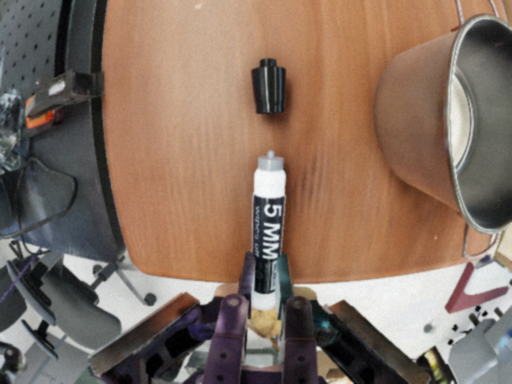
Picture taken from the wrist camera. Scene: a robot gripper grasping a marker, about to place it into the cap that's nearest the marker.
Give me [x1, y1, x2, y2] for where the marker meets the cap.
[190, 60, 360, 230]
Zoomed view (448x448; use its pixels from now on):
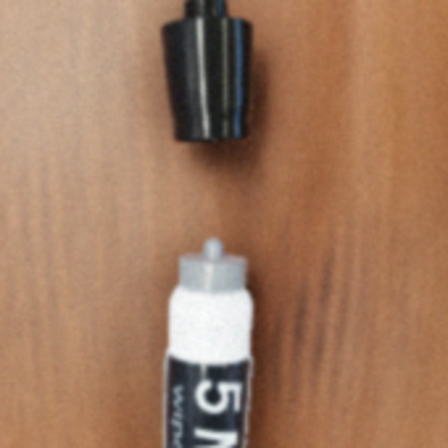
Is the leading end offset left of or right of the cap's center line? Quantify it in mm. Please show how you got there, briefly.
Leading end at [214, 238], cap at [212, 140]
Gap along the axis ≈ 19.2 mm
Pushed straight in, it lands at [210, 140]
Its miss has a component of 1.7 px left
Scale that way ≈ 5.19 px/mm
Offset = 1.7 / 5.19 = 0.3 mm
So: 0.3 mm left
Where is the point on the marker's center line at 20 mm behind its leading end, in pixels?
[210, 337]
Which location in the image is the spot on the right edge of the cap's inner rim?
[247, 139]
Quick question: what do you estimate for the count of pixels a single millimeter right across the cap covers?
5.1
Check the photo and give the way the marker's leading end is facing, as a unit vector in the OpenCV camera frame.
[0.03, -0.95, -0.30]
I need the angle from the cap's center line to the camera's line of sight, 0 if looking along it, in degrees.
88
